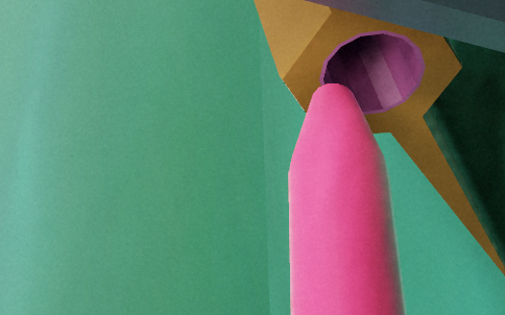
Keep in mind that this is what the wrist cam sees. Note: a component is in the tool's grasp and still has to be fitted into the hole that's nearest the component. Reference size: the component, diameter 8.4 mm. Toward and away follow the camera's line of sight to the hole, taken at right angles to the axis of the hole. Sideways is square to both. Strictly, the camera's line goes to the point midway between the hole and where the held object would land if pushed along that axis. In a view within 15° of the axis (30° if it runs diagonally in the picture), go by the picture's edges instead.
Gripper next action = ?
Swing the component's back end 8.7° right and 9.4° farther from the camera, pivoting on its leading end. Move the component 4 mm right and 3 mm farther from the camera. Then push it straight in.
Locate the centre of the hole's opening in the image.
(372, 73)
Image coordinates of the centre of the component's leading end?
(333, 101)
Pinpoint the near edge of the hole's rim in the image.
(357, 37)
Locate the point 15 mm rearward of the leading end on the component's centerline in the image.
(340, 198)
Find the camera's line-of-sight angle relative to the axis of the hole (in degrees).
40.1
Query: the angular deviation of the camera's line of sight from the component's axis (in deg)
32.5
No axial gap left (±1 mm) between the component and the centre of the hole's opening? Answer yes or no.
No
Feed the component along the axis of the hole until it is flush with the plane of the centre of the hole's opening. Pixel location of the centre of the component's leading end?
(320, 67)
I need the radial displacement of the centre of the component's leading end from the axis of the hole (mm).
5
